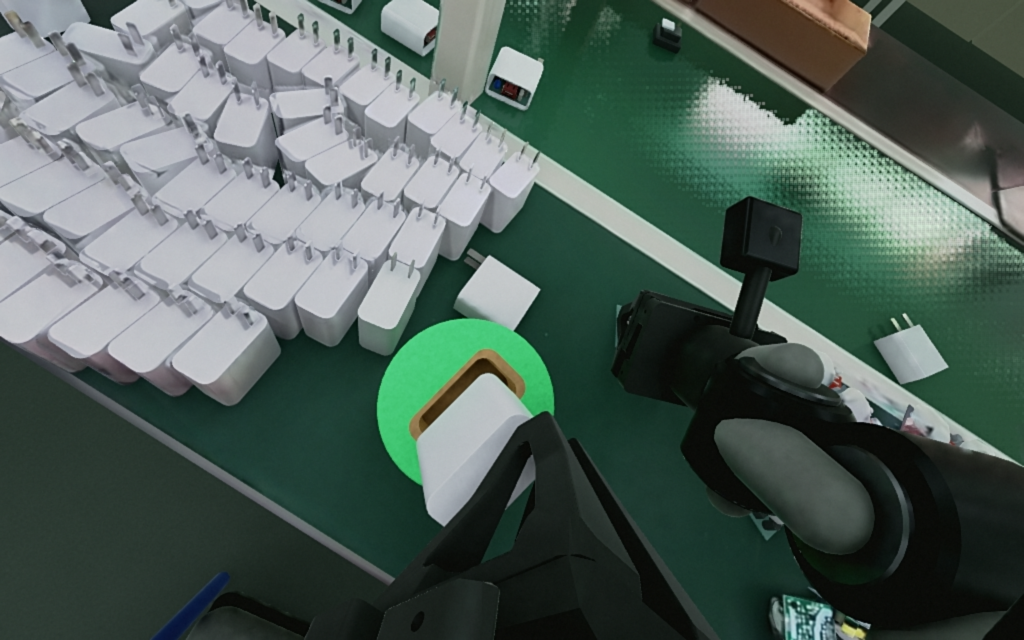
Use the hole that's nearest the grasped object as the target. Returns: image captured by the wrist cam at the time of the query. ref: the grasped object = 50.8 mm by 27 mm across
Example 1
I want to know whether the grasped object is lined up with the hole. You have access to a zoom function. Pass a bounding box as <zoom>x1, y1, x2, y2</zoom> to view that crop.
<zoom>370, 340, 550, 520</zoom>
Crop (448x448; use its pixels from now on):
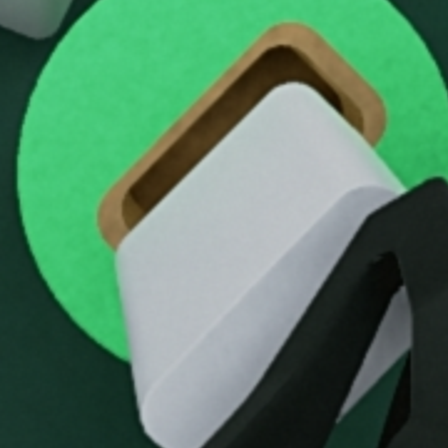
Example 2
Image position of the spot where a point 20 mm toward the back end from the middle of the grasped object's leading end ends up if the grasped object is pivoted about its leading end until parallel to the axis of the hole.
(253, 230)
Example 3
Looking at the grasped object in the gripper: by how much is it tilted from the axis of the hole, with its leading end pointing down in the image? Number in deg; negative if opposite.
-12
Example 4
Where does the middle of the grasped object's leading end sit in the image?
(245, 208)
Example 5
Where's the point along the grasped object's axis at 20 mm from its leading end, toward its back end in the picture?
(266, 253)
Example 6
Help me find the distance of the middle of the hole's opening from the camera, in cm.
25.3 cm
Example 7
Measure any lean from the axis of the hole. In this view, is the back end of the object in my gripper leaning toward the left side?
No
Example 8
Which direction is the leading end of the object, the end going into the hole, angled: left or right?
left
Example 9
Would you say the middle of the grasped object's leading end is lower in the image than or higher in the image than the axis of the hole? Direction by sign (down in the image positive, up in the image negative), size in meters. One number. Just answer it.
0.0030
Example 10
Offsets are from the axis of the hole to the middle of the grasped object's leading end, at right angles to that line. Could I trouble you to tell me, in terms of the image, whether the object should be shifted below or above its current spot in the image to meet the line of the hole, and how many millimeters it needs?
Above, 3.0 mm
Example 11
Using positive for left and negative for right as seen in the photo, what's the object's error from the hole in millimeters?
+1.8 mm
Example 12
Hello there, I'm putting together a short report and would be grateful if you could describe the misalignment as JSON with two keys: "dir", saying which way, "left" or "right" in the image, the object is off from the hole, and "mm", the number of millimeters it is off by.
{"dir": "left", "mm": 1.8}
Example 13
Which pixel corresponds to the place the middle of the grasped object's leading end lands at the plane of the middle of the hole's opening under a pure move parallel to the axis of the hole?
(237, 180)
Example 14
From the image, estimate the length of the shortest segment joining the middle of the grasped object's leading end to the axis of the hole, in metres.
0.0035
